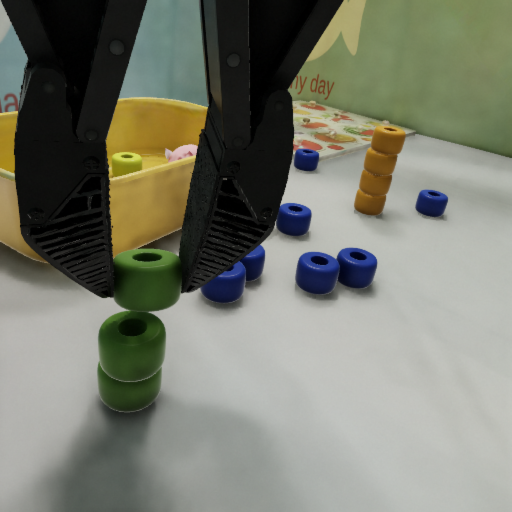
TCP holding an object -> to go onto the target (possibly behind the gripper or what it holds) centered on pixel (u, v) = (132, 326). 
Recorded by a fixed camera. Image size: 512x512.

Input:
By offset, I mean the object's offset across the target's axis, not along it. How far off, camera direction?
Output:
3.9 mm too far from the camera.

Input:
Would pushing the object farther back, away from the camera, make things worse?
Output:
Yes

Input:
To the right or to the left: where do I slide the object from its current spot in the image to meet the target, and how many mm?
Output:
To the left, 5.9 mm

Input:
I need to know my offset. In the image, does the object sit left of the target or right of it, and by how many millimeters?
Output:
Right of it, 5.9 mm

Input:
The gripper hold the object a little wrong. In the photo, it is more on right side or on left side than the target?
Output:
Right side

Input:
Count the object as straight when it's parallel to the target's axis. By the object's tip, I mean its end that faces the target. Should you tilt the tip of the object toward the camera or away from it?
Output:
away
